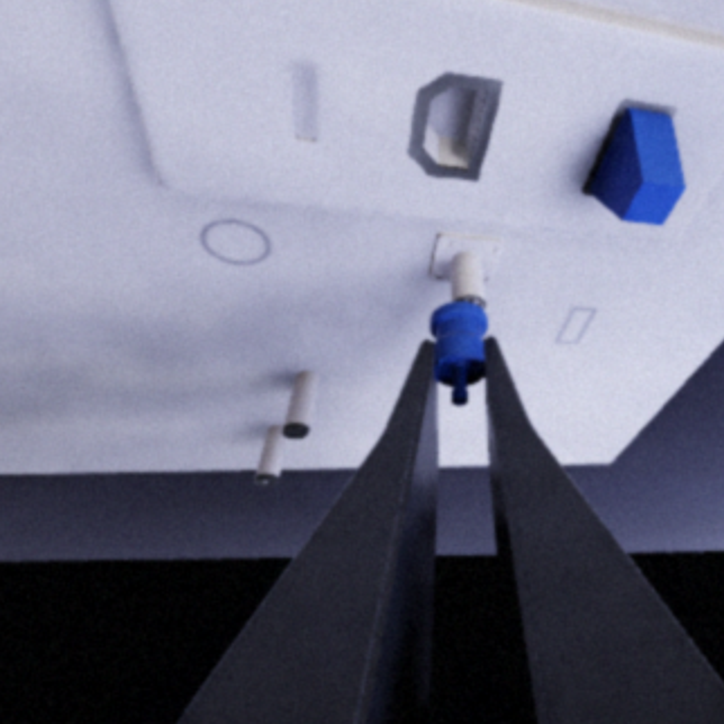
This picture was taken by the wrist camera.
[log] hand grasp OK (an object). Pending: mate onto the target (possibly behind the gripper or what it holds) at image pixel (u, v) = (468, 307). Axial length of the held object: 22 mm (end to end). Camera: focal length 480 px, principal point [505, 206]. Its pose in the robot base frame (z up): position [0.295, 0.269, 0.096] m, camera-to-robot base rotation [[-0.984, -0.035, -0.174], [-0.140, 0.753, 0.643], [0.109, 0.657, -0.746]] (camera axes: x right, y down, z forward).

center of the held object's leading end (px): [459, 318]
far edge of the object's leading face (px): [460, 335]
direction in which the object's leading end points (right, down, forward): [-0.08, -0.64, 0.76]
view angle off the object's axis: 53°
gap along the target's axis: 1.7 mm
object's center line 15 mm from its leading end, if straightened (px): [461, 374]
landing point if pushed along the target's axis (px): [458, 312]
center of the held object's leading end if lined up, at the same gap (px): [469, 313]
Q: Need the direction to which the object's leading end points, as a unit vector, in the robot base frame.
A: [-0.03, 0.02, -1.00]
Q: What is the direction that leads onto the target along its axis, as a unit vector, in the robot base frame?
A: [0.00, 0.00, -1.00]
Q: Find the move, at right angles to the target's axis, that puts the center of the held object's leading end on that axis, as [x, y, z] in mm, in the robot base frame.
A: [-2.3, -2.0, 0.0]
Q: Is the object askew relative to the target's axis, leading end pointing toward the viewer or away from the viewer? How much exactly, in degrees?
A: 1° away
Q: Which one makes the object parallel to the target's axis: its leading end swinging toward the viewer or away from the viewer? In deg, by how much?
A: 1° toward
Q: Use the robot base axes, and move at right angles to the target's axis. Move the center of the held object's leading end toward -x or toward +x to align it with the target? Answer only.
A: -x
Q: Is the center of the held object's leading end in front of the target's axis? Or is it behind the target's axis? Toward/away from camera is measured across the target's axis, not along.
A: behind
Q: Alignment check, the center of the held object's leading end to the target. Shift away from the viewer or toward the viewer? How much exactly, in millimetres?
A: 1.8 mm toward
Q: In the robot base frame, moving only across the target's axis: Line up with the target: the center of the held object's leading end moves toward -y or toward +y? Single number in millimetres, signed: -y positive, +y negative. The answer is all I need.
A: +2.0
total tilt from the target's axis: 2°
